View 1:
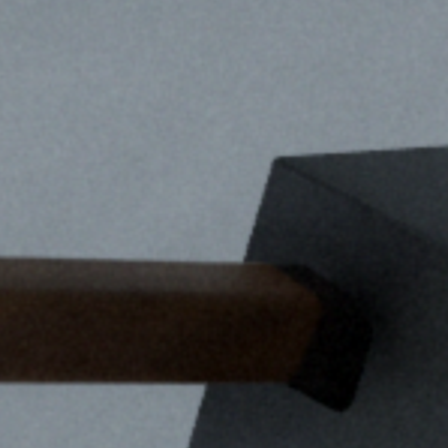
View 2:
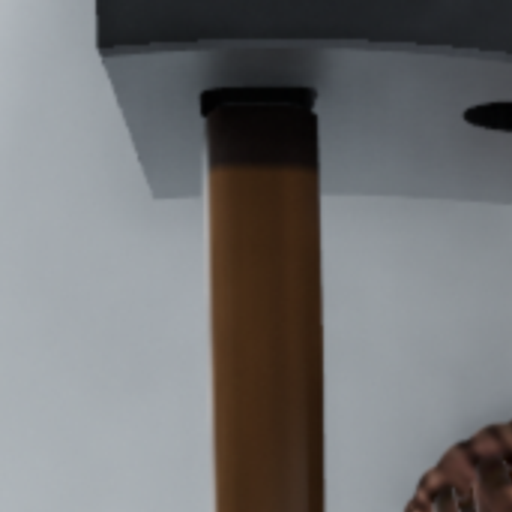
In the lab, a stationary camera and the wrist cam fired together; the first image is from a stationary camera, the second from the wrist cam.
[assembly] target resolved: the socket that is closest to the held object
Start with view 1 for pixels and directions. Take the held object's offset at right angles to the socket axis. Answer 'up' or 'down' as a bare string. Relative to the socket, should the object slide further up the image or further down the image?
down
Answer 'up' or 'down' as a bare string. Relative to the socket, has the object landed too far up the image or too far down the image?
up
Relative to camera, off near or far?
Near
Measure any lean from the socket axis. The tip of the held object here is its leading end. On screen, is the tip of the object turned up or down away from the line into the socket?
down
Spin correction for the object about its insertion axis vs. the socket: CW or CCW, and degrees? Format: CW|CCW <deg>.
CCW 5
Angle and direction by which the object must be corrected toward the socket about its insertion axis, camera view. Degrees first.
5° counterclockwise
